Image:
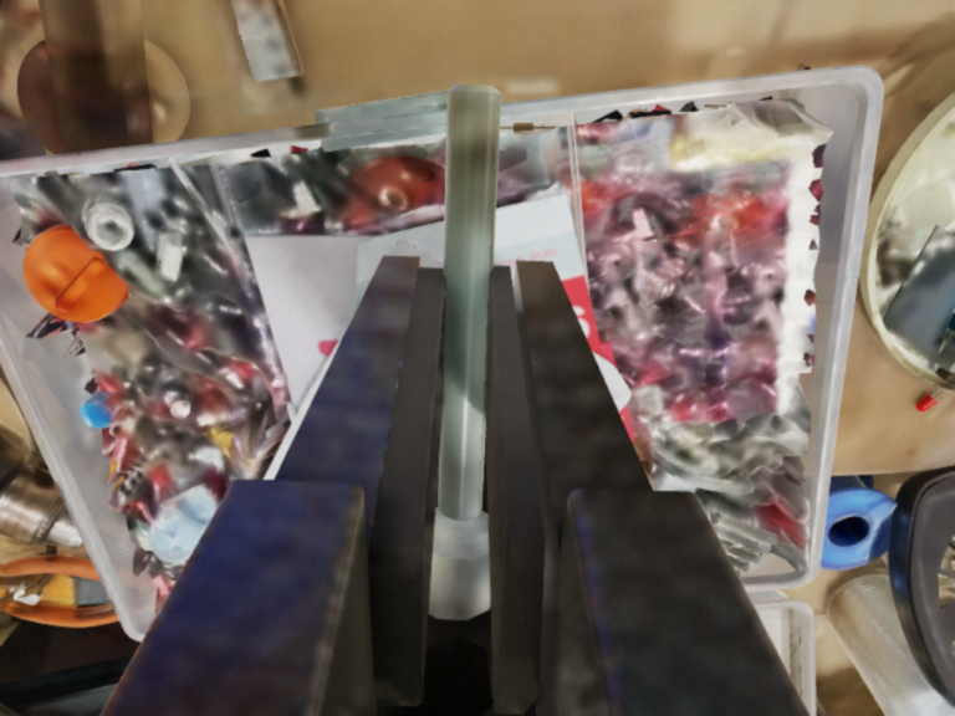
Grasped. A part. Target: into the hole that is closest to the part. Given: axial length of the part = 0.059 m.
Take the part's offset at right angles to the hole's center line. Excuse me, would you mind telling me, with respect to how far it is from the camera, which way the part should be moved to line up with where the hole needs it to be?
Nearer the camera
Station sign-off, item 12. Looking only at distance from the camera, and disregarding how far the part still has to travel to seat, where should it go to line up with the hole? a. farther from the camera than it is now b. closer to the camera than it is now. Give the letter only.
b
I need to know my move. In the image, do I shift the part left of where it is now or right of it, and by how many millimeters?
Left of it, 3.0 mm
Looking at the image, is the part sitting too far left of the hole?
No
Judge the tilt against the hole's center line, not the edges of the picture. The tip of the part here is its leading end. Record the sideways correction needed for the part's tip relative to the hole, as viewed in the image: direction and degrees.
Right, 9°
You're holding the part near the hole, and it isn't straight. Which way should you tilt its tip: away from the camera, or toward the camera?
away
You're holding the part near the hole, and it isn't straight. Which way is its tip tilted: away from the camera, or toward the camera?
toward
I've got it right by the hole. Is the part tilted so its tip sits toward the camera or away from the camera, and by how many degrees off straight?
Tip toward the camera, 4°
